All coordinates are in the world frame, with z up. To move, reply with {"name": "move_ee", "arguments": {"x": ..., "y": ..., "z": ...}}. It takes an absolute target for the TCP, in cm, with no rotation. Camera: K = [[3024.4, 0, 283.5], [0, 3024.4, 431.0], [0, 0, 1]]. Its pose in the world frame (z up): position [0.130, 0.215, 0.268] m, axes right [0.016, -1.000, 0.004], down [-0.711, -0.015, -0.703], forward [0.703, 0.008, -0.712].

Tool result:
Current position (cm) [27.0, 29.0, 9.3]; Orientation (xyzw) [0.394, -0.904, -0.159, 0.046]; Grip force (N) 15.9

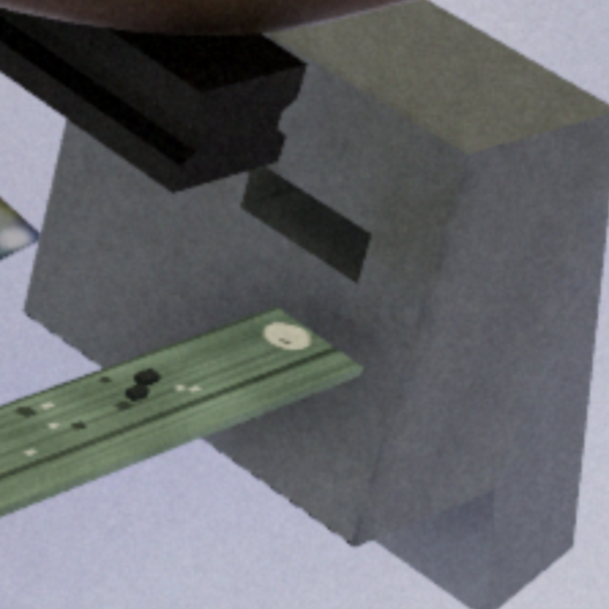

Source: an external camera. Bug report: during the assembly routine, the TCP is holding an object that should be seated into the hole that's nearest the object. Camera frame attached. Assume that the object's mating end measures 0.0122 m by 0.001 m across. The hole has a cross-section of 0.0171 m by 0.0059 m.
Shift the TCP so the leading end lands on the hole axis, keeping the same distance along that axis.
{"name": "move_ee", "arguments": {"x": 27.9, "y": 29.6, "z": 9.9}}
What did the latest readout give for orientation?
[0.394, -0.904, -0.159, 0.046]
